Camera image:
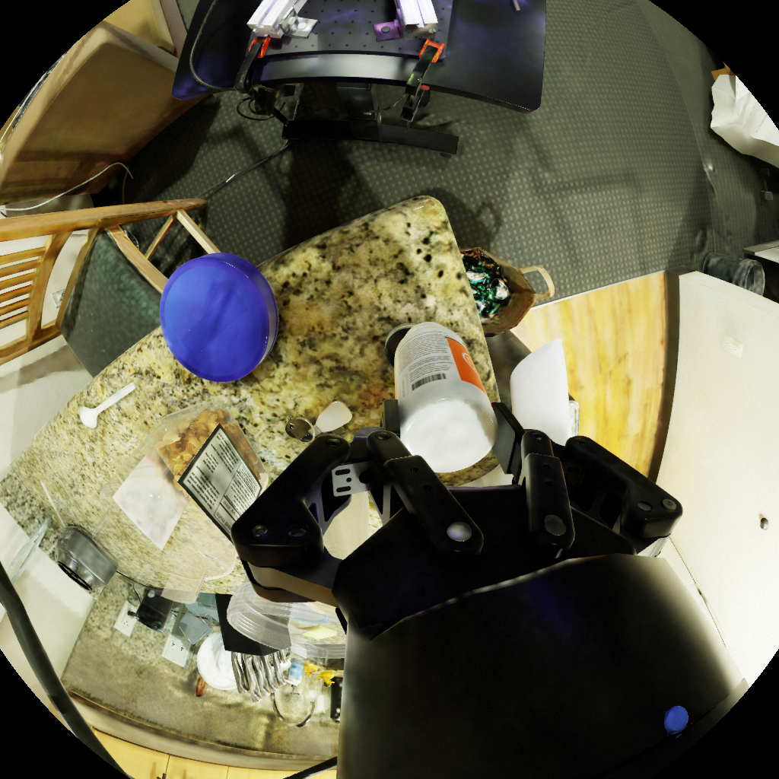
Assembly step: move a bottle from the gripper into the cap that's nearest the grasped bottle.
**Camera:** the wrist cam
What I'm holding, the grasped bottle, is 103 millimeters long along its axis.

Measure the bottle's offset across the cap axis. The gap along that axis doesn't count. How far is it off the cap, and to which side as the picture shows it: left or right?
14.6 mm to the right
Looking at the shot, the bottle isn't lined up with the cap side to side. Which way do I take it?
Left
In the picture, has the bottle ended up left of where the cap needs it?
No
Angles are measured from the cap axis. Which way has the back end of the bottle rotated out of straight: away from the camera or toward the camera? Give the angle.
Away from the camera, 5.2°
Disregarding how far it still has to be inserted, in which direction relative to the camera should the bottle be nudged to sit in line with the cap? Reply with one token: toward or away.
away
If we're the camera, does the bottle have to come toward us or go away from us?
away from us
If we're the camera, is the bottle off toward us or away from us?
toward us
